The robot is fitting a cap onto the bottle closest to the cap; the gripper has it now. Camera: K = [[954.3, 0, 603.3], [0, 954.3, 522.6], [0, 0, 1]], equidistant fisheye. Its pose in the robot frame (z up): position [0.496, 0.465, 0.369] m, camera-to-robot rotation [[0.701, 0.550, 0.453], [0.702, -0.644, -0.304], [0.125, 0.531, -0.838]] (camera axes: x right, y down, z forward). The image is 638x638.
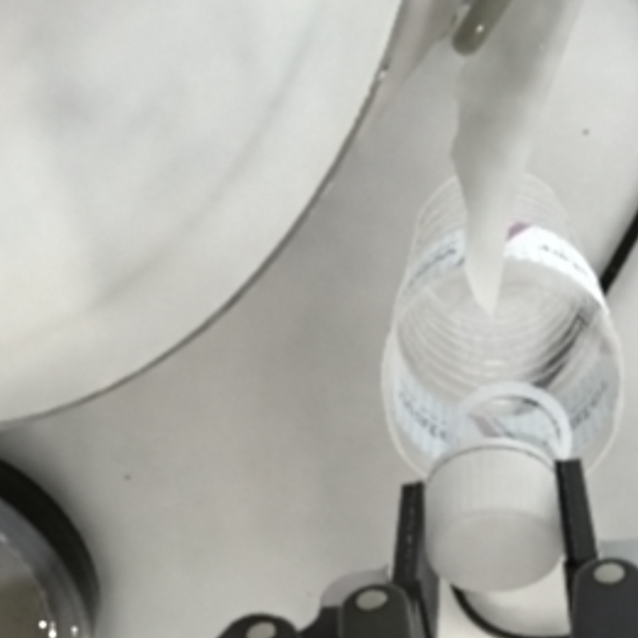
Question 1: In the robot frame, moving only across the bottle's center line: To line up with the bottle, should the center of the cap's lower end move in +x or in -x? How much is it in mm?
+x, 5 mm
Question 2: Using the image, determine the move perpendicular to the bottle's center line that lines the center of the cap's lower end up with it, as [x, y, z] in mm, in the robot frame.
[4.5, 1.6, 0.0]
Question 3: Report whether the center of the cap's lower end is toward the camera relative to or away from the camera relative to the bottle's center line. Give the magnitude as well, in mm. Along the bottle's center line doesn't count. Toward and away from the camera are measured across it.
Toward, 2 mm
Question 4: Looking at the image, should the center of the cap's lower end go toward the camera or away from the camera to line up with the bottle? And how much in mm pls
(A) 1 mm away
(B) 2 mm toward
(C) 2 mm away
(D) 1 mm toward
C
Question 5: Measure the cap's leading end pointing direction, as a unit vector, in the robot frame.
[-0.21, 0.22, -0.95]
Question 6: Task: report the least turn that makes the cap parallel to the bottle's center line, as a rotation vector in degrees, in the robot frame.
[-13, -12, 0]
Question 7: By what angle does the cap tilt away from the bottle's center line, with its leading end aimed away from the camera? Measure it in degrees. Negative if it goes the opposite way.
-18
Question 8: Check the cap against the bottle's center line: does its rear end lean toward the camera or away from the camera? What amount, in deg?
Away, 18°
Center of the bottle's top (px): [512, 478]
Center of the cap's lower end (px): [492, 485]
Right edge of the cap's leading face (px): [558, 480]
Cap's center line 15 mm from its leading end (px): [494, 541]
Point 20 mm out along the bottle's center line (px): [516, 529]
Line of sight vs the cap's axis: 47°
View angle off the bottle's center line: 30°
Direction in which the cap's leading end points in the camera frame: [-0.11, -0.76, 0.64]
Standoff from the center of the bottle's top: 6 mm
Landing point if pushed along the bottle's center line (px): [491, 471]
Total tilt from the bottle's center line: 18°
